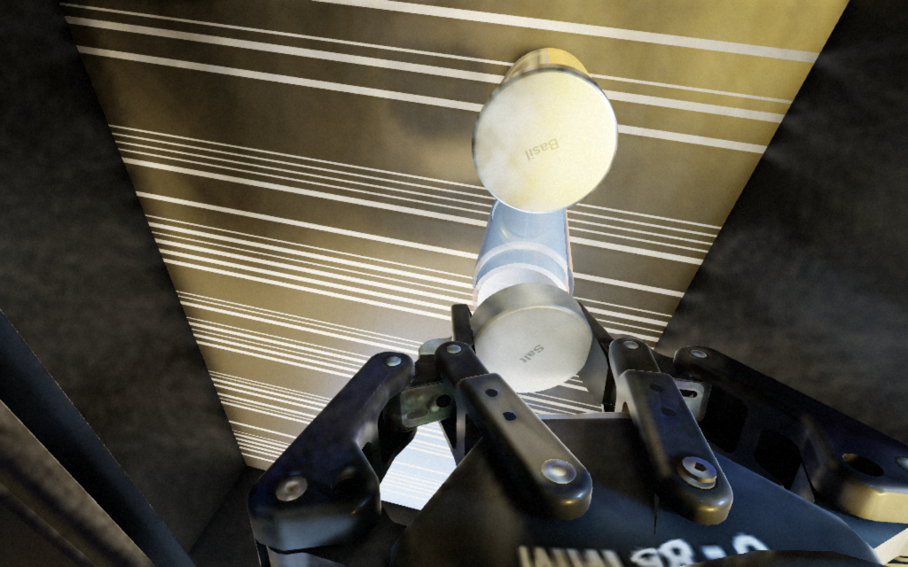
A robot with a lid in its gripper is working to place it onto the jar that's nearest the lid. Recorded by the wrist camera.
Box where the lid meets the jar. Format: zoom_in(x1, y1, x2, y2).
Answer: zoom_in(440, 230, 670, 460)
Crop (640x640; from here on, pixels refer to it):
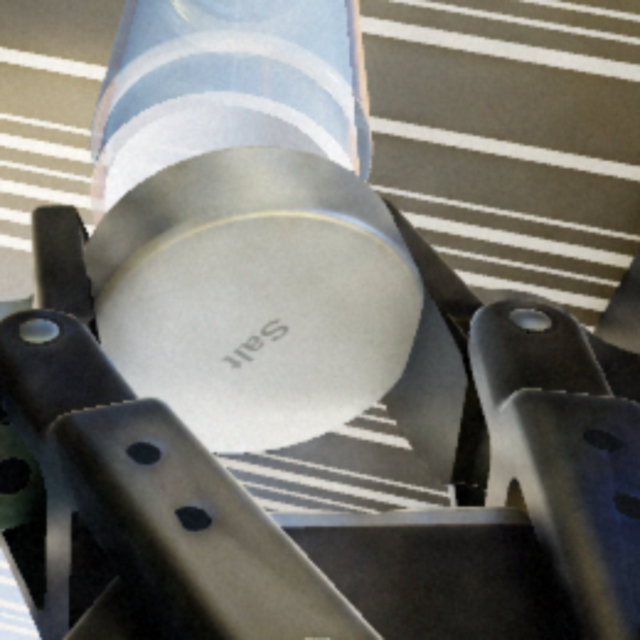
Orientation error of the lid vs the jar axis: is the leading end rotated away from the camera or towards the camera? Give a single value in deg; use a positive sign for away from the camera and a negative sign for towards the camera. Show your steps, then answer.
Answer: Leading end at (236, 275)
10 mm back along its center line: (250, 326)
If it were straight, that would be at (233, 325)
The difference has a component of 0.5 px away from the camera
At about 5.62 px/mm, that's 0.5 / 5.62 = 0.1 mm
Its tail end leans asin(0.1 / 10) = 1° that way, so its leading end points towards the camera
Answer: -1
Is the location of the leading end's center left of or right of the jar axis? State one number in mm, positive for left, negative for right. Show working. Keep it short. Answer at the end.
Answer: Leading end at (236, 275), jar at (226, 162)
Gap along the axis ≈ 22.7 mm
Pushed straight on, it lands at (242, 179)
Its miss has a component of 17.4 px right
Scale that way ≈ 6.55 px/mm
Offset = 17.4 / 6.55 = 2.7 mm
Answer: -2.7
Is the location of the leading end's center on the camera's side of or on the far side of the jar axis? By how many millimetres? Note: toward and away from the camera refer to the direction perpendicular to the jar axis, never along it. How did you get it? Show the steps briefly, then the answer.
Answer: Leading end at (236, 275), jar at (226, 162)
Gap along the axis ≈ 22.7 mm
Pushed straight on, it lands at (242, 179)
Its miss has a component of 15.5 px away from the camera
Scale that way ≈ 5.27 px/mm
Offset = 15.5 / 5.27 = 2.9 mm
Answer: 2.9 mm to the far side
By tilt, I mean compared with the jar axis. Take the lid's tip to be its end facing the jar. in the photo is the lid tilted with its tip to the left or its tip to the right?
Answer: left
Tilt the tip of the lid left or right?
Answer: Right
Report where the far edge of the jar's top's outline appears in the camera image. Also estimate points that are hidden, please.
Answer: (219, 266)
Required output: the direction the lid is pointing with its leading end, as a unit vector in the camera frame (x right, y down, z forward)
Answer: [-0.04, -0.57, 0.82]
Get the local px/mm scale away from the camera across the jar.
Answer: 5.3
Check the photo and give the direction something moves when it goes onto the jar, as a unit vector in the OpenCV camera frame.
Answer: [0.19, -0.56, 0.80]
